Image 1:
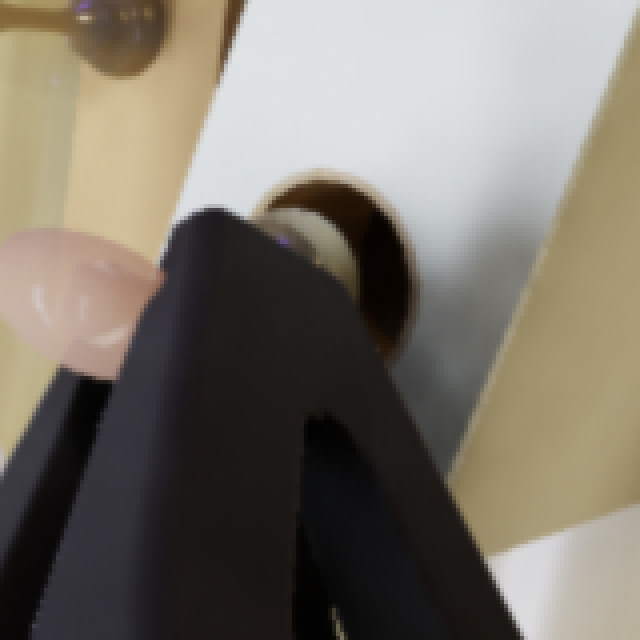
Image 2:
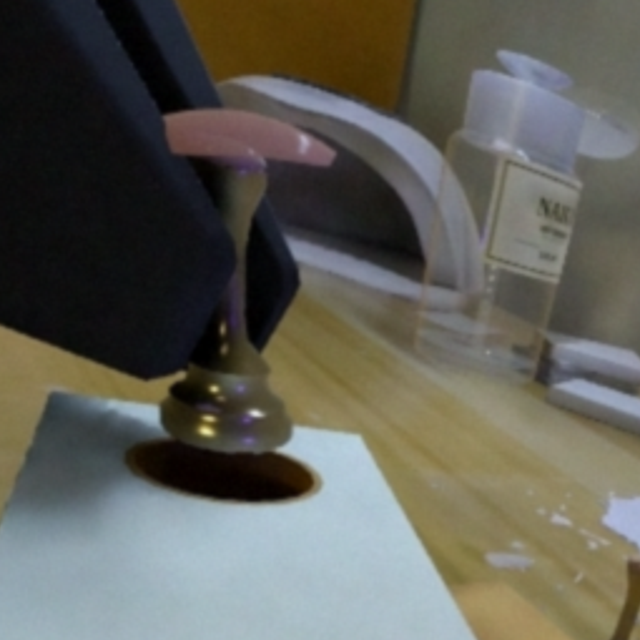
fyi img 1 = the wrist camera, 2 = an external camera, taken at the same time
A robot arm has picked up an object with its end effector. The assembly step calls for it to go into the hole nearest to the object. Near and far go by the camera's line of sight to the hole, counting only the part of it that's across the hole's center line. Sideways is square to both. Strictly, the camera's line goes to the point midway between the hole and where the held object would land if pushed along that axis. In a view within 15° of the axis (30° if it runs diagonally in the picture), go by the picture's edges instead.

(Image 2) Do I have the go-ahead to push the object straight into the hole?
No. Tilt the object's rear end 3° right and 2° to the far side, pivoting on its leading end. Then push it straight in.
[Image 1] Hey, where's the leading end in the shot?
[296, 284]
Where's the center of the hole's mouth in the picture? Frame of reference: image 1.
[323, 282]
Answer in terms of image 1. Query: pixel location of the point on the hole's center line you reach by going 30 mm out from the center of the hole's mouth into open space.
[41, 312]
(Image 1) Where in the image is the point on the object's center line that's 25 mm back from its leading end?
[75, 306]
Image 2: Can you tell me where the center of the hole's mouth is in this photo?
[229, 468]
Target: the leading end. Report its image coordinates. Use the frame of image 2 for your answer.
[228, 431]
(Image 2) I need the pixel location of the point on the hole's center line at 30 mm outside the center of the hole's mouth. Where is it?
[251, 120]
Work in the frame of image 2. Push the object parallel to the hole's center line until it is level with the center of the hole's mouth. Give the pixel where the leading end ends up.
[226, 469]
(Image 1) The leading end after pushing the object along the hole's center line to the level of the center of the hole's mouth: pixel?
[327, 281]
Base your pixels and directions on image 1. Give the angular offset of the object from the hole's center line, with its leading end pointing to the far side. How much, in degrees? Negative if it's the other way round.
+4
